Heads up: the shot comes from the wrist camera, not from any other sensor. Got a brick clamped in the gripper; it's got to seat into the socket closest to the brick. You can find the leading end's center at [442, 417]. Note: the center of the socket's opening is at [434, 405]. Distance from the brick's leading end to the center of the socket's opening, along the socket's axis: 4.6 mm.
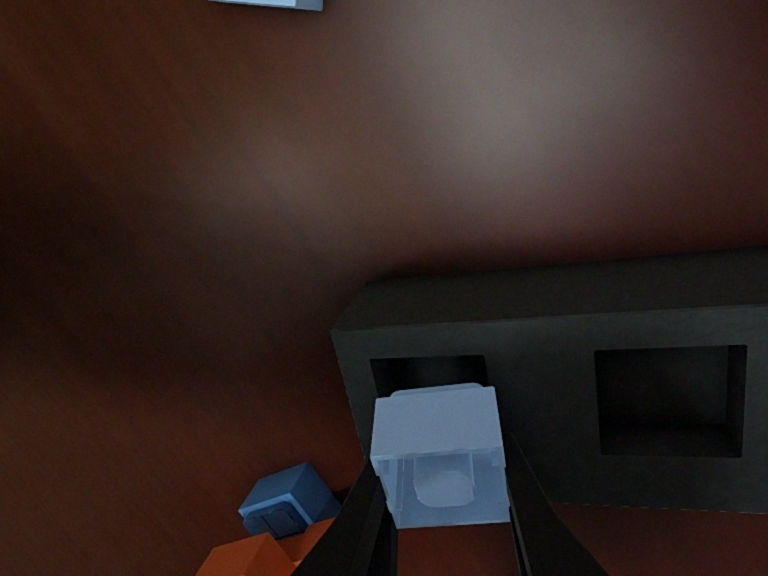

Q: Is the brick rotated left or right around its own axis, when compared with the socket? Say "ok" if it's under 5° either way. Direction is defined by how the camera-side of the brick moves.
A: ok
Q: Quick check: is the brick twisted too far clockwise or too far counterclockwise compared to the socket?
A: clockwise
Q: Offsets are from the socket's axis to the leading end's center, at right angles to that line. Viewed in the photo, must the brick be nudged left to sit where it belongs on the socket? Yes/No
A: Yes
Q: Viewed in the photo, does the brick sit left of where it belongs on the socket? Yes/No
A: No
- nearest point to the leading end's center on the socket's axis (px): [431, 415]
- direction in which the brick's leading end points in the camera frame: [0.06, -0.58, 0.81]
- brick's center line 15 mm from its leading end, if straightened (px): [432, 452]
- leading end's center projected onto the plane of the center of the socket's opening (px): [444, 407]
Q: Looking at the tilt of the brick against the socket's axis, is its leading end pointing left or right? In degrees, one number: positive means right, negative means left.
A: -14
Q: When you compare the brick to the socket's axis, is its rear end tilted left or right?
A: right
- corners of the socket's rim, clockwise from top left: [369, 358], [483, 354], [499, 452], [391, 450]
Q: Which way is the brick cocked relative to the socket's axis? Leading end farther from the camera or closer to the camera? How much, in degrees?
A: 8° closer
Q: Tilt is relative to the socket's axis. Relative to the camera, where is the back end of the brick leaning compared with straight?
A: Away from the camera
